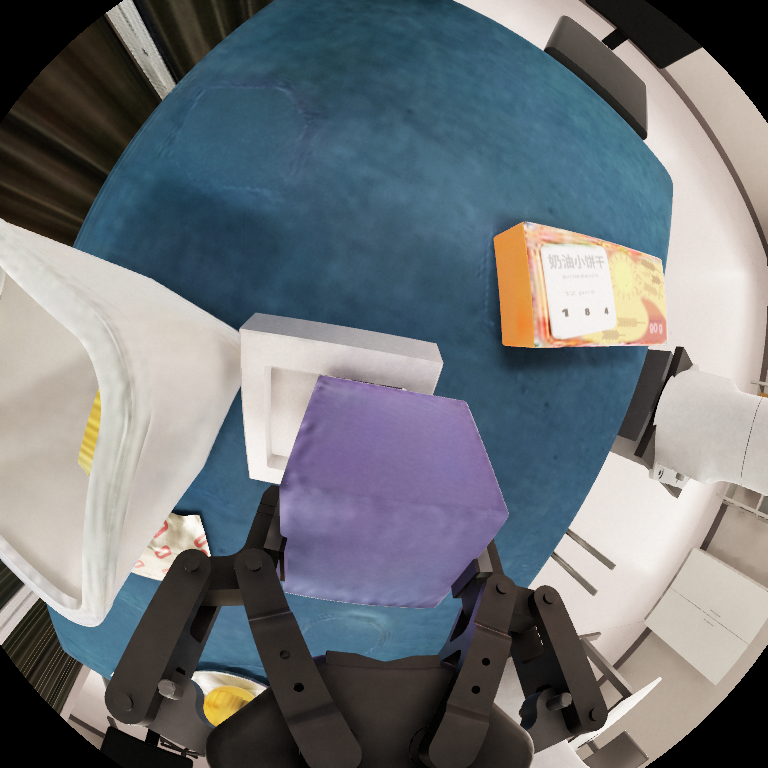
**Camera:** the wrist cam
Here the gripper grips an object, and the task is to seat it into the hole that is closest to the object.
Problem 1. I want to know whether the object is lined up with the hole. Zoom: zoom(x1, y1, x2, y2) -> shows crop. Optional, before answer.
zoom(200, 230, 610, 640)
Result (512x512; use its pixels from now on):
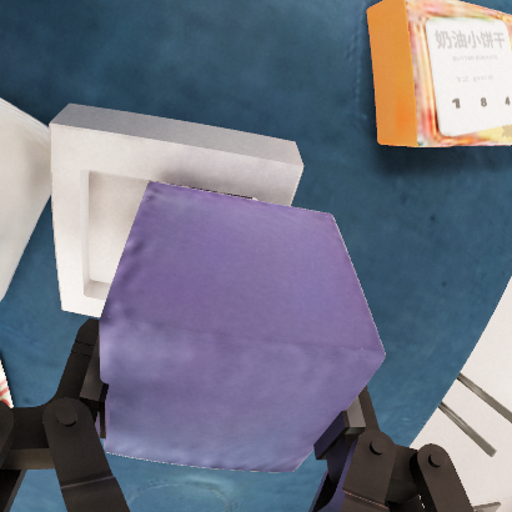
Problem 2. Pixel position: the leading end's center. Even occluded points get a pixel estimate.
(224, 271)
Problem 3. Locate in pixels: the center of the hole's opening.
(159, 254)
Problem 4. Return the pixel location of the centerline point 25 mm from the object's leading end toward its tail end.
(224, 315)
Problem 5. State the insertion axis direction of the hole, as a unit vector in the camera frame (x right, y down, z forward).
[-0.01, -0.53, 0.85]
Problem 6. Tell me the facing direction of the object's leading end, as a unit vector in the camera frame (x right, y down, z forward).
[0.00, -0.47, 0.88]
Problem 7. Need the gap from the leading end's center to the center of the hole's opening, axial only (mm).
11.3
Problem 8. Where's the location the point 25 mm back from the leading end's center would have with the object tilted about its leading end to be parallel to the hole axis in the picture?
(224, 318)
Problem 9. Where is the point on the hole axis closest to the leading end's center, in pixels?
(155, 272)
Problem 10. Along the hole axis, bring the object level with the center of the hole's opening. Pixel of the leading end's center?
(224, 254)
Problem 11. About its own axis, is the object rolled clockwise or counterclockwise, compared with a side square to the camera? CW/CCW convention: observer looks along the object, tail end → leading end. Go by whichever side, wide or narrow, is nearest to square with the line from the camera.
Clockwise
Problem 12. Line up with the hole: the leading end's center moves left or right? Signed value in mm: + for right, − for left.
-28.3
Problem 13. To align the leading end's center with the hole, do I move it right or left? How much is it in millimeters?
28.3 mm left
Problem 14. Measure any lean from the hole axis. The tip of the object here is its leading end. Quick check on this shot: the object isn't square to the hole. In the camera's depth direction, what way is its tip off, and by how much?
Away from the camera, 4°
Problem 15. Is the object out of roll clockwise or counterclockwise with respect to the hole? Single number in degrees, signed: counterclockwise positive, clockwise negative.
-1
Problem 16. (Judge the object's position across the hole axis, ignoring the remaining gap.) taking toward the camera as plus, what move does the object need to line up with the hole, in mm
-4.6 mm
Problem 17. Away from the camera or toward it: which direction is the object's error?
Toward the camera.
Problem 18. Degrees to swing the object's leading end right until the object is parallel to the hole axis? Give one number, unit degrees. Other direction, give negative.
-1
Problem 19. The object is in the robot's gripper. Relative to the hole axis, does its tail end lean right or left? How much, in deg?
1° left
